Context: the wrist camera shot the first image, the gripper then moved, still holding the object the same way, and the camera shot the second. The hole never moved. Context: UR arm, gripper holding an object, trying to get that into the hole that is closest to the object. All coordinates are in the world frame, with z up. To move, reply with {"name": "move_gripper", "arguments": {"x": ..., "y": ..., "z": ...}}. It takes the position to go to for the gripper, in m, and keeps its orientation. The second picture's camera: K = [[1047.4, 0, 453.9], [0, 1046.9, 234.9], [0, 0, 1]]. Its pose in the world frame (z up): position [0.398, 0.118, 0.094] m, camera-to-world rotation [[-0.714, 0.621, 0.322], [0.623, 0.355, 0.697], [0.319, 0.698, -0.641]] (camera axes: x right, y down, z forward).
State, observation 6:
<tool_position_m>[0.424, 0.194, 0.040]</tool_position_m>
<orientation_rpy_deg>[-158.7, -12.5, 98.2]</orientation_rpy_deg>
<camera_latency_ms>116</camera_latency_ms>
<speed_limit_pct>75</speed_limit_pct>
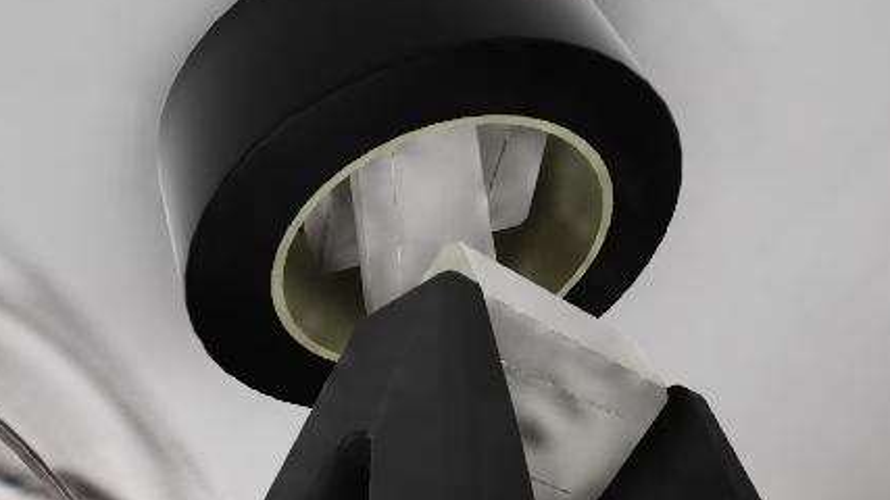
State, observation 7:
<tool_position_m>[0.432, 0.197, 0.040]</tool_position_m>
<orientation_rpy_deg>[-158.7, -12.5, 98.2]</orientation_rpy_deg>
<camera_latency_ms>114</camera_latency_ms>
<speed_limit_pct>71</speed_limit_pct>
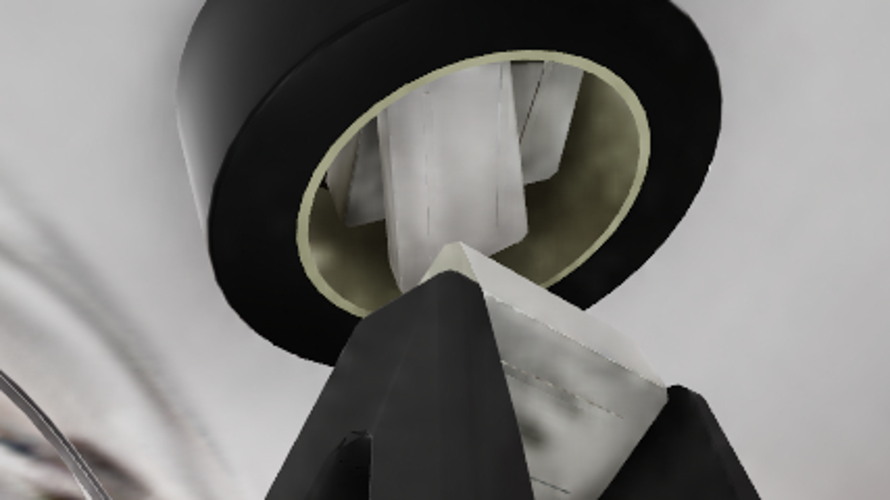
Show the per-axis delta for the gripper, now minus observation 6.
[0.008, 0.003, 0.000]
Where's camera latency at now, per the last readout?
114 ms
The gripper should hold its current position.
{"name": "move_gripper", "arguments": {"x": 0.432, "y": 0.197, "z": 0.040}}
